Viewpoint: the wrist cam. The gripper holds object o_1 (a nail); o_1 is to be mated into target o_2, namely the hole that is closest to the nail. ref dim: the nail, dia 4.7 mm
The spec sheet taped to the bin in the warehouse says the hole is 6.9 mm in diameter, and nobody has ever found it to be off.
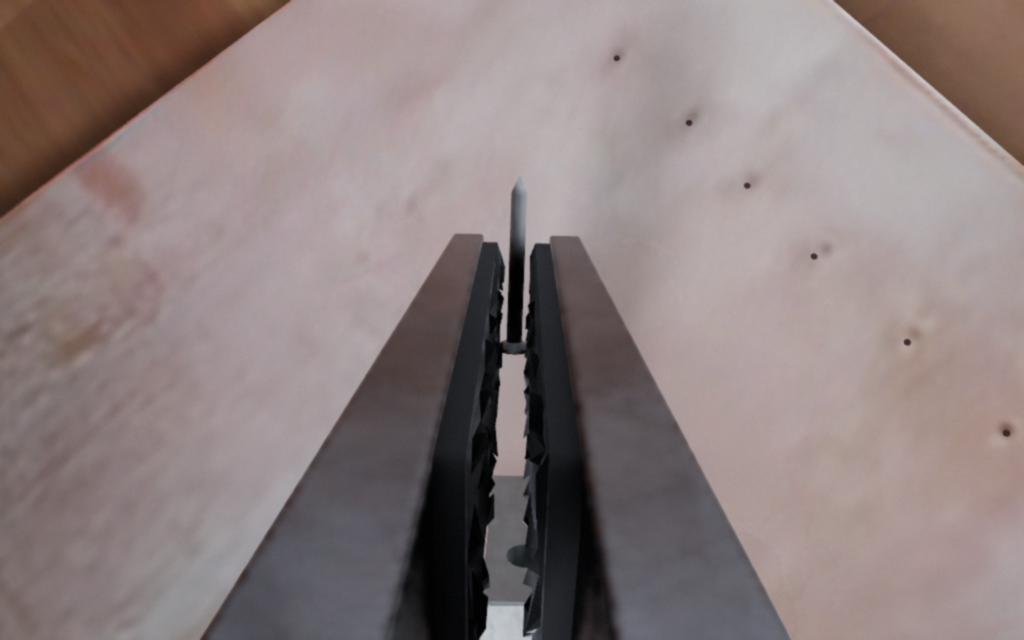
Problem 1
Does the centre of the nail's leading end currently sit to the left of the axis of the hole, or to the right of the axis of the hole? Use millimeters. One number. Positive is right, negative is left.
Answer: -3
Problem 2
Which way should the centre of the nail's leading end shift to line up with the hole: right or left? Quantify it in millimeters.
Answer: right, 3 mm
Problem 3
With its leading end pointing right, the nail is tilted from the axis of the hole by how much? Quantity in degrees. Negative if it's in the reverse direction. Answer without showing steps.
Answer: -0.9
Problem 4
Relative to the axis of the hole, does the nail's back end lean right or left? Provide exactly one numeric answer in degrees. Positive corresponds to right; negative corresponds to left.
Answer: +0.9
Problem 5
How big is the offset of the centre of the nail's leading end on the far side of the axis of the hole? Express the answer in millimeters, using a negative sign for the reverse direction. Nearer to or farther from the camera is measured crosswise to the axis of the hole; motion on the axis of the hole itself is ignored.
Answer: -14
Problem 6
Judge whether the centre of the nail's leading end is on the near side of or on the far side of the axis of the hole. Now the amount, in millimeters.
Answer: near side, 14 mm
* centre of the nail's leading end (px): x=513, y=350
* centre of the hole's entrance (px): x=525, y=555
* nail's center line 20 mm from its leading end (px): x=518, y=204
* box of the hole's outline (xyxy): [506, 544, 545, 567]
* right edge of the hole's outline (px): x=545, y=556
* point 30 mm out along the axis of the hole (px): x=529, y=394
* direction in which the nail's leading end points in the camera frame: [-0.03, 0.97, 0.23]
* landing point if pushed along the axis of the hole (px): x=509, y=608
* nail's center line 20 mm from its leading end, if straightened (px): x=516, y=204
